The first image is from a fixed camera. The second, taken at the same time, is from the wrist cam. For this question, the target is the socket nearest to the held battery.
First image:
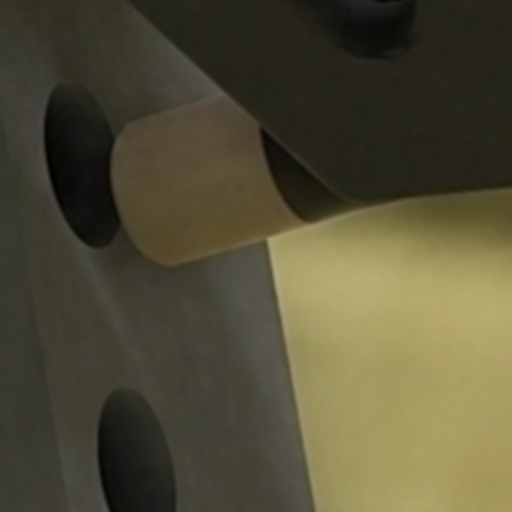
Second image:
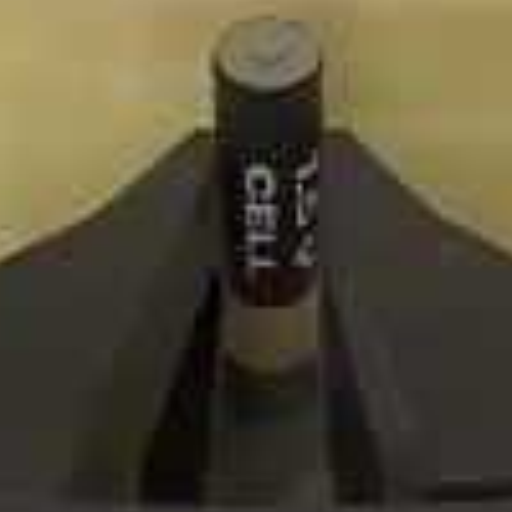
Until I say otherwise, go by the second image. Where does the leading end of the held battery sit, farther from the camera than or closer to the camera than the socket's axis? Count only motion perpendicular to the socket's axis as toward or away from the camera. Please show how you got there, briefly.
The second image: leading end at (270, 337), socket at (267, 380)
The first image: leading end at (145, 195), socket at (84, 164)
Let g be the gap along the axis, d the offset away from the second image's camera, and s the offset to the right in the second image
s ≈ 0.3 mm
In the second image it looks 4.8 mm out along the axis: 0.63 g + 0.78 d = 4.8
In the first image it looks 3.7 mm out along the axis: 0.9 g + 0.25 d - 0.34 s = 3.7
Solving: g = 3.2 mm, d = 3.5 mm
Final answer: Farther

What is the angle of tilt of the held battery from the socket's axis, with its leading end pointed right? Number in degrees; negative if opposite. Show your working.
Leading end at (270, 337)
30 mm back along its center line: (269, 154)
If it were straight, that would be at (270, 138)
The difference has a component of 1.4 px left
At about 10.4 px/mm, that's 1.4 / 10.4 = 0.1 mm
Its rear end leans asin(0.1 / 30) = 0° that way
Final answer: 0

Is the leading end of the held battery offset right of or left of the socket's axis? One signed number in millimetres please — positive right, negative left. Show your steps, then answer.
Leading end at (270, 337), socket at (267, 380)
Gap along the axis ≈ 3.2 mm
Pushed straight in, it lands at (270, 355)
Its miss has a component of 2.6 px right
Scale that way ≈ 9.1 px/mm
Offset = 2.6 / 9.1 = 0.3 mm
Final answer: 0.3

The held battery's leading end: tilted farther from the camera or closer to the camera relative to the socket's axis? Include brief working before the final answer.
Leading end at (270, 337)
30 mm back along its center line: (269, 154)
If it were straight, that would be at (270, 138)
The difference has a component of 15.3 px closer to the camera
At about 6.83 px/mm, that's 15.3 / 6.83 = 2.2 mm
Its rear end leans asin(2.2 / 30) = 4° that way, so its leading end points farther from the camera
Final answer: Farther
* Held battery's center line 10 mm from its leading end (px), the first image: (269, 159)
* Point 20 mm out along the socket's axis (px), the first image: (342, 106)
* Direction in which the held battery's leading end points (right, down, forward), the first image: [-0.87, 0.28, 0.39]
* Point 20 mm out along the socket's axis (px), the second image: (267, 257)
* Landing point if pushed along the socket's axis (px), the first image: (104, 204)

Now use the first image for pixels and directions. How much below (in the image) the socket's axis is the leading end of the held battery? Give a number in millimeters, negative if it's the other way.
3.0

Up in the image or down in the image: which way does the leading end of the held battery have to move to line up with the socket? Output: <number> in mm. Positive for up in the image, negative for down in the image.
3.0
